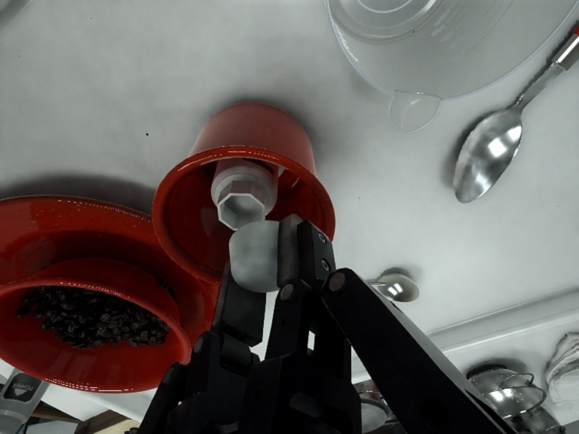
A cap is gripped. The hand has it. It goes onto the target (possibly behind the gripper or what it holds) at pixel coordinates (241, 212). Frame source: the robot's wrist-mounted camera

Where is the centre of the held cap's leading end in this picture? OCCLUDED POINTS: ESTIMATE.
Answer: (265, 245)
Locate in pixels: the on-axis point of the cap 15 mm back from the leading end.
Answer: (266, 272)
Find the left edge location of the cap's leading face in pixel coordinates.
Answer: (229, 244)
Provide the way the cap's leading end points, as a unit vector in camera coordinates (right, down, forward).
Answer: [-0.09, -0.70, 0.70]
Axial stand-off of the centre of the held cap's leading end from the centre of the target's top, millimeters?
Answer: 29.3 mm
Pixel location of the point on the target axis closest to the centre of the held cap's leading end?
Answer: (235, 251)
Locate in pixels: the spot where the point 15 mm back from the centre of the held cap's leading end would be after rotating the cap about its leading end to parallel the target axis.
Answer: (263, 270)
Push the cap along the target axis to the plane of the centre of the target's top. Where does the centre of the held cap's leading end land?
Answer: (267, 207)
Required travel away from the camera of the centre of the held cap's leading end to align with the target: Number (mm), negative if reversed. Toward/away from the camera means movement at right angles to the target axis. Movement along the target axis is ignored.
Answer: 5.6
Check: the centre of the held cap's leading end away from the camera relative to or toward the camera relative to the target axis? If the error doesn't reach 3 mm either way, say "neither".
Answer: Toward
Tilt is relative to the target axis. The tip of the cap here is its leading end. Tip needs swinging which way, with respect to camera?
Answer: Away from the camera.
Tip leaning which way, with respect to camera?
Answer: Toward the camera.
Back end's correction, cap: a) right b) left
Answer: b
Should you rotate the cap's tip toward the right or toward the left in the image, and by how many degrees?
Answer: Toward the right, 5°
